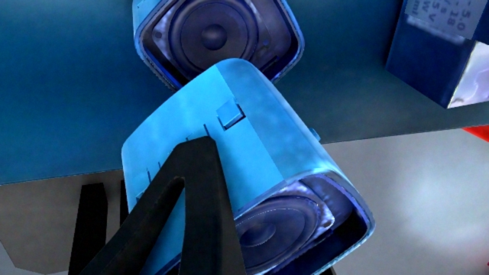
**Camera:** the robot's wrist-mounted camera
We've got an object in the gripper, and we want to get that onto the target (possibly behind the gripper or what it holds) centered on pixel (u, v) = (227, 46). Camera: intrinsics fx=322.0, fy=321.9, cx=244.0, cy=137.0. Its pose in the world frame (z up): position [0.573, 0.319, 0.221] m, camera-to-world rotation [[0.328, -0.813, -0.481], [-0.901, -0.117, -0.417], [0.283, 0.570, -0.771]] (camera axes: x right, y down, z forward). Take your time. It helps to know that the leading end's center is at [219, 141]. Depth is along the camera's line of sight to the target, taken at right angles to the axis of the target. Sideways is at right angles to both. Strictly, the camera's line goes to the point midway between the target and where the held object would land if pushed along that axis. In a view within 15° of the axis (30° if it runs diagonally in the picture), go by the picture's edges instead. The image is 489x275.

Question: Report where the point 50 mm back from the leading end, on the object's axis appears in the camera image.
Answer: [258, 226]
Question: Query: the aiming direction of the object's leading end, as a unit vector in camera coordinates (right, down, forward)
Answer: [-0.35, -0.63, 0.69]
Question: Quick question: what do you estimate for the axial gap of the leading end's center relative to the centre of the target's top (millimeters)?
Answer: 33.6 mm
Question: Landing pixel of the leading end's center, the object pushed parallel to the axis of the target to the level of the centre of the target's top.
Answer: [206, 107]
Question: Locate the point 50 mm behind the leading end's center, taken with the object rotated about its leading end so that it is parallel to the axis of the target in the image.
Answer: [249, 220]
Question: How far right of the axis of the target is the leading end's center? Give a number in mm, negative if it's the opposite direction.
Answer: -24.7
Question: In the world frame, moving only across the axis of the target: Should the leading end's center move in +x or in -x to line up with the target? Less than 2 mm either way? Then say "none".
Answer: +x
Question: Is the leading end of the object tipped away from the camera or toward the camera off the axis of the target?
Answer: toward
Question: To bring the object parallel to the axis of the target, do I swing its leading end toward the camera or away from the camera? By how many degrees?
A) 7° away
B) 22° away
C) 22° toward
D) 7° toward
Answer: A
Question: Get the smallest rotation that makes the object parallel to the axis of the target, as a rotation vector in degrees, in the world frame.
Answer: [-6, 4, 0]
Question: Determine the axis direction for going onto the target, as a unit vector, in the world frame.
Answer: [0.00, 0.00, -1.00]
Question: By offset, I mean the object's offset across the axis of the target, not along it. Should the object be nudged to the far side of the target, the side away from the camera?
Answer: No
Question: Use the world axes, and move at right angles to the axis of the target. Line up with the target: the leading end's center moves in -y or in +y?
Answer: -y
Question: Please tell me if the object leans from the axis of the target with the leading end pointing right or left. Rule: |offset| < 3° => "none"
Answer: none
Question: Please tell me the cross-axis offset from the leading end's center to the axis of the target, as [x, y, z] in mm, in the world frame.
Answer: [36.3, -1.0, 0.0]
